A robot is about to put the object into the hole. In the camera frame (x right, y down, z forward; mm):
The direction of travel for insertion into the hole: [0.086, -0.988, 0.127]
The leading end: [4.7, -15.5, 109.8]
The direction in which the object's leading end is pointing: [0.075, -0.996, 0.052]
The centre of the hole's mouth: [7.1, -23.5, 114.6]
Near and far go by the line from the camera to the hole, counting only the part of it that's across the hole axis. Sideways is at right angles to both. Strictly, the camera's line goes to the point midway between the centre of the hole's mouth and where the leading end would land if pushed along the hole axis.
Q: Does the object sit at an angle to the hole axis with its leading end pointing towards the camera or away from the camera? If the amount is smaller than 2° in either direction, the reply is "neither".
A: Towards
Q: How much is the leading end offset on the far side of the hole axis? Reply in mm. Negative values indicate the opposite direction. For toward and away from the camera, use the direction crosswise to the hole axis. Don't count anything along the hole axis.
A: -3.8
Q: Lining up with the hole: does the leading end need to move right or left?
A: Right
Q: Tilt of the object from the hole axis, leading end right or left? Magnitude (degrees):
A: 0.5° left
